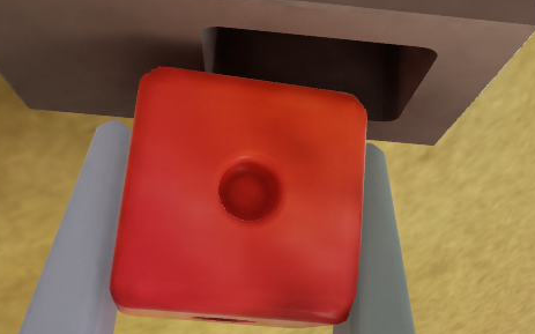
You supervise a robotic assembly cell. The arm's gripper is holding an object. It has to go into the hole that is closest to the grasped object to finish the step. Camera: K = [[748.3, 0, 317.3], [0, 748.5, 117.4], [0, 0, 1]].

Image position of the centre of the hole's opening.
(311, 80)
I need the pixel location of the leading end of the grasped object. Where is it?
(244, 108)
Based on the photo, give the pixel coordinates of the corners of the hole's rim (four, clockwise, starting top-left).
(199, 24), (442, 49), (395, 122), (209, 105)
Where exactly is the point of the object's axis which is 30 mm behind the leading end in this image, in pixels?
(226, 294)
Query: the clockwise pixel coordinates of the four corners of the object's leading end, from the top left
(145, 58), (369, 90), (318, 145), (141, 123)
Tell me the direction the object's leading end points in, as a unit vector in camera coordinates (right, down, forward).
[0.07, -0.95, 0.31]
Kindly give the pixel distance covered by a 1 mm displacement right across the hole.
6.1
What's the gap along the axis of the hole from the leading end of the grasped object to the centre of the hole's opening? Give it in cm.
0.44 cm
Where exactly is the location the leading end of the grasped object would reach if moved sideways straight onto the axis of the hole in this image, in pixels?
(309, 106)
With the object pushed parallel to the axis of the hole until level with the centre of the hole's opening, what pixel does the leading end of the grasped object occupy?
(247, 83)
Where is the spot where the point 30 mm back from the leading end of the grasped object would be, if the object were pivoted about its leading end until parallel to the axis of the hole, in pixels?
(225, 293)
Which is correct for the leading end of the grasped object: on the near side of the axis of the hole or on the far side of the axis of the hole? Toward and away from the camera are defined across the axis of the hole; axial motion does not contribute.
Far side
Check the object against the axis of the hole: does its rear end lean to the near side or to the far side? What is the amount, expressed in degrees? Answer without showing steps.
Far side, 1 degree
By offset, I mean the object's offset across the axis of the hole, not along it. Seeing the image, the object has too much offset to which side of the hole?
The left
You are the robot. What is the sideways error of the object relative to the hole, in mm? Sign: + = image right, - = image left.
-10.5 mm
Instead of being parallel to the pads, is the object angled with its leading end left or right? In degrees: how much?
0 degrees
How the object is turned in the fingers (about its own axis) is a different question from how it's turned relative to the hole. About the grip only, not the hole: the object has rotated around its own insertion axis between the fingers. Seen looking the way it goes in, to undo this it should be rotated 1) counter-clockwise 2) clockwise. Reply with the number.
1
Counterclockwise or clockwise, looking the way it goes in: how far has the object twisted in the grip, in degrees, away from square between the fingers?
clockwise, 6 degrees
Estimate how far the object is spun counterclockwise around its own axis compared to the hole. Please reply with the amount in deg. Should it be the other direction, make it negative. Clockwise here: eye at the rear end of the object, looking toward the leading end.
-8
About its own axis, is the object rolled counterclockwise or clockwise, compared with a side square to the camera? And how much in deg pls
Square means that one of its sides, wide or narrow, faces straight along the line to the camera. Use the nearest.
Clockwise, 6 degrees
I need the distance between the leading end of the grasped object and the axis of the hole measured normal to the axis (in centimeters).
1.12 cm
